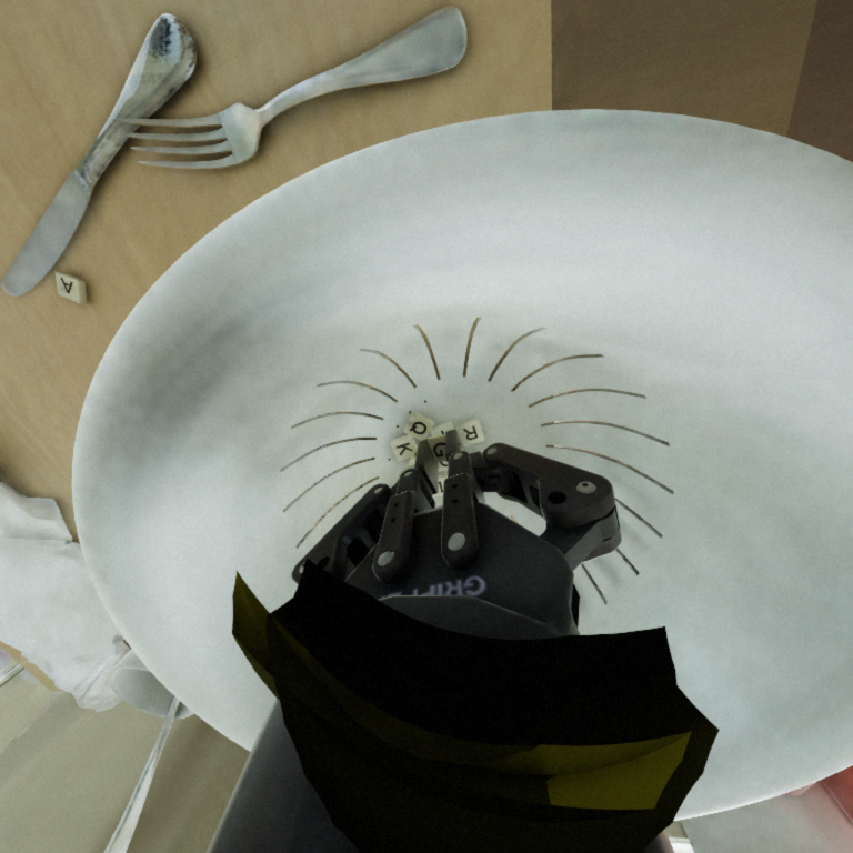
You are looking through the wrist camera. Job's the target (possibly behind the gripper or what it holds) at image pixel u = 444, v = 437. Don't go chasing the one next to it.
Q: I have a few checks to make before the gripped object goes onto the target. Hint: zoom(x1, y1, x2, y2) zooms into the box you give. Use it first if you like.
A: zoom(350, 370, 470, 490)
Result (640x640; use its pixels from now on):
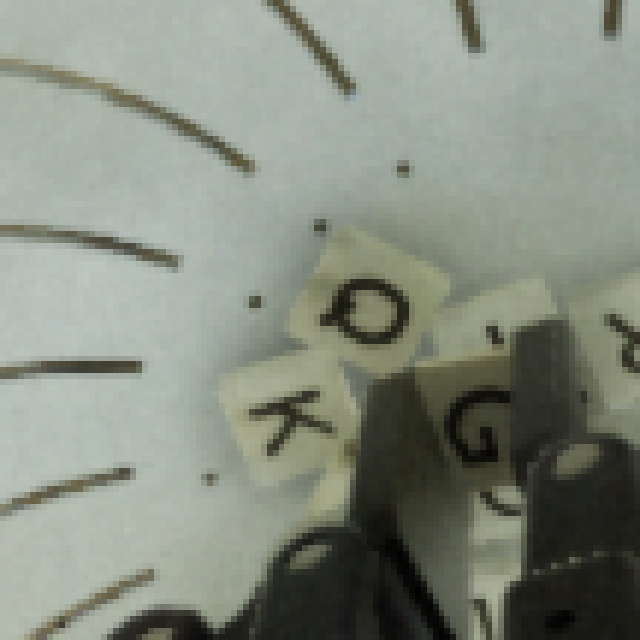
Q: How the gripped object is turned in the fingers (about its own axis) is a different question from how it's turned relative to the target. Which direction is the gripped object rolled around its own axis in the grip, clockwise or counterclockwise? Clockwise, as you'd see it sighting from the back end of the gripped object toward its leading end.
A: clockwise
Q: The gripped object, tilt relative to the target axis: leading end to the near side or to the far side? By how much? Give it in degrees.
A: Can't tell exactly from this view: probably between 12° to the near side and 18° to the far side. I'd look again from closer, or from another side.
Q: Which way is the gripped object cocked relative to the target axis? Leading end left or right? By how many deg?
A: Hard to tell from this view: somewhere between 18° left and 11° right. A closer look or another angle would help.
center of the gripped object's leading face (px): (492, 413)
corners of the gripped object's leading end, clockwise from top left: (411, 360), (546, 336), (573, 467), (440, 488)
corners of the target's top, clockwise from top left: (423, 326), (540, 281), (587, 391), (471, 432)
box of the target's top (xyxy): [423, 281, 587, 432]
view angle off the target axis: 22°
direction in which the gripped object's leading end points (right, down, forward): [0.13, -0.22, 0.97]
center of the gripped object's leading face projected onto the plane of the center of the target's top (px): (495, 358)
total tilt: 8°
